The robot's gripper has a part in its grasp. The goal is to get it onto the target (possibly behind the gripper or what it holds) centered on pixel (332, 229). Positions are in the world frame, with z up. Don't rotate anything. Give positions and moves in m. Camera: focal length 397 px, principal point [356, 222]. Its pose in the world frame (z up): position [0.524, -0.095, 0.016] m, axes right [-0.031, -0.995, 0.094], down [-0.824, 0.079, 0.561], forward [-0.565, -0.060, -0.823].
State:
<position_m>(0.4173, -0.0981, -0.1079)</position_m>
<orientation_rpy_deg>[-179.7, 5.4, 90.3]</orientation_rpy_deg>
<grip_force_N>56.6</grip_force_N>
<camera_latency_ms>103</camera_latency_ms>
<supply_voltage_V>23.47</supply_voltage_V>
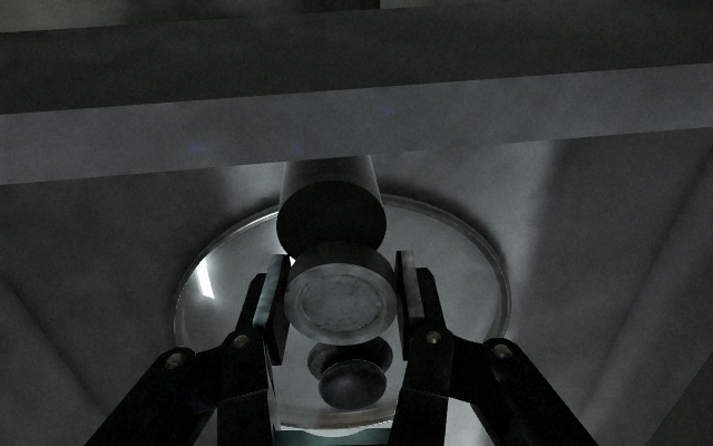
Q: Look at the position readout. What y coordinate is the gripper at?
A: -0.0981 m
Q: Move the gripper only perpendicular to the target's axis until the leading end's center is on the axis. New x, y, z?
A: (0.4373, -0.0959, -0.1079)
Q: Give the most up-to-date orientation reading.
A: [-179.7, 5.4, 90.3]
